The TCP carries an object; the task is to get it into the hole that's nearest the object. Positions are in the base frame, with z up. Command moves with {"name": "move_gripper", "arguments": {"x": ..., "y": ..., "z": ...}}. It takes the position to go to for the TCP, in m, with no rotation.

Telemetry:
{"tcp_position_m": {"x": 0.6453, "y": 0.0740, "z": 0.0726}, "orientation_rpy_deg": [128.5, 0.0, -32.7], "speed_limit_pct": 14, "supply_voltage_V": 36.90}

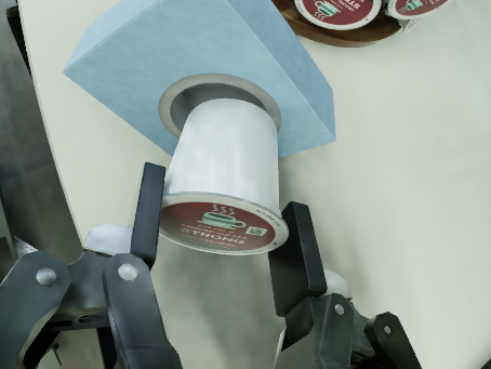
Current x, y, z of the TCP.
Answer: {"x": 0.6453, "y": 0.0740, "z": 0.0726}

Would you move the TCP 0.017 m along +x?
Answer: {"name": "move_gripper", "arguments": {"x": 0.6623, "y": 0.0740, "z": 0.0726}}
